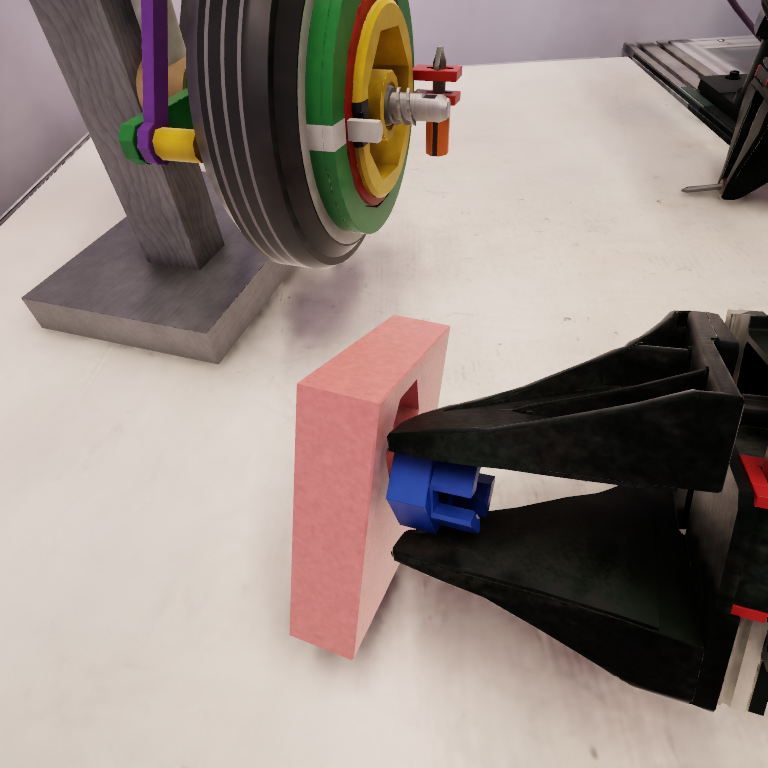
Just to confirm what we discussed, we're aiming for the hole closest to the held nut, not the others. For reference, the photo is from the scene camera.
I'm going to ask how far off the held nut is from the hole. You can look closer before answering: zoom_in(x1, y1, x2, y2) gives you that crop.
zoom_in(250, 290, 560, 600)
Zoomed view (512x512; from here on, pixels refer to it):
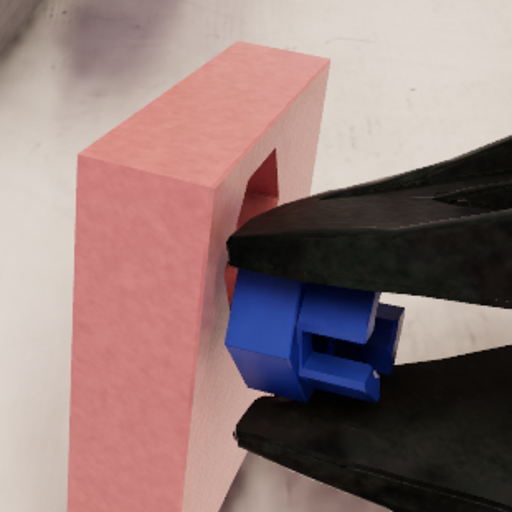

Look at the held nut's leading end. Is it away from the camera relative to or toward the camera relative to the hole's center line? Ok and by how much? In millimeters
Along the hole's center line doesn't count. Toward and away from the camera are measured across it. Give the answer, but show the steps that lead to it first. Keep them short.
Leading end at (262, 298), hole at (253, 232)
Gap along the axis ≈ 6.3 mm
Pushed straight in, it lands at (230, 289)
Its miss has a component of 7.7 px toward the camera
Scale that way ≈ 1.16 px/mm
Offset = 7.7 / 1.16 = 6.6 mm
Answer: 6.6 mm toward

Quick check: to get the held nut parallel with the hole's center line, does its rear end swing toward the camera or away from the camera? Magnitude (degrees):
10 deg away

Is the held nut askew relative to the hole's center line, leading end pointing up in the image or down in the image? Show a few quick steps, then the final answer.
Leading end at (262, 298)
20 mm back along its center line: (365, 319)
If it were straight, that would be at (366, 328)
The difference has a component of 8.2 px up in the image
At about 5.6 px/mm, that's 8.2 / 5.6 = 1.5 mm
Its rear end leans asin(1.5 / 20) = 4° that way, so its leading end points down in the image
Answer: Down
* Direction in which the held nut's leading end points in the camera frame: [-0.90, -0.12, 0.43]
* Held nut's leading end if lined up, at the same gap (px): (284, 240)
